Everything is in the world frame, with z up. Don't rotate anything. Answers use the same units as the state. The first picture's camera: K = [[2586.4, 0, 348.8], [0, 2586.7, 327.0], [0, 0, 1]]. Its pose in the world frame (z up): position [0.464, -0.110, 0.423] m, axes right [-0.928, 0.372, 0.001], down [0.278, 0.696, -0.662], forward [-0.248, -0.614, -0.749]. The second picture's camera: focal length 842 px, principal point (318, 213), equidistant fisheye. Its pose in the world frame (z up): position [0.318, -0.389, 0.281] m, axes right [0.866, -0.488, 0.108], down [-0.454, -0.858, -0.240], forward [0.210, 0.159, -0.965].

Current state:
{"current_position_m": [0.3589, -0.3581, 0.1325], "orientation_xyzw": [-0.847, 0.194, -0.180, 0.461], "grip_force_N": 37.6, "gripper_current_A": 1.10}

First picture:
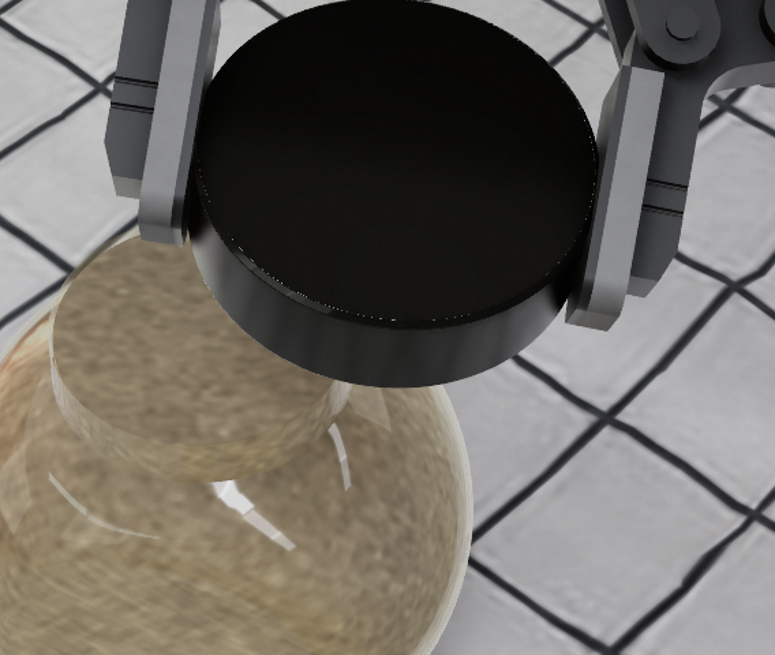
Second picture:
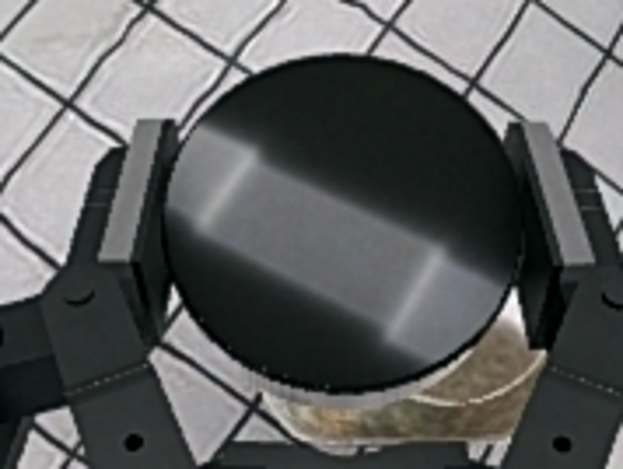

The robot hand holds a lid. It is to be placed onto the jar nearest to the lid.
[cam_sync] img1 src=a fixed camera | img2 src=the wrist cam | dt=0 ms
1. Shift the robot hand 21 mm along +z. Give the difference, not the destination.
[0.0000, 0.0000, 0.0210]
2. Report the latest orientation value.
[-0.847, 0.194, -0.180, 0.461]
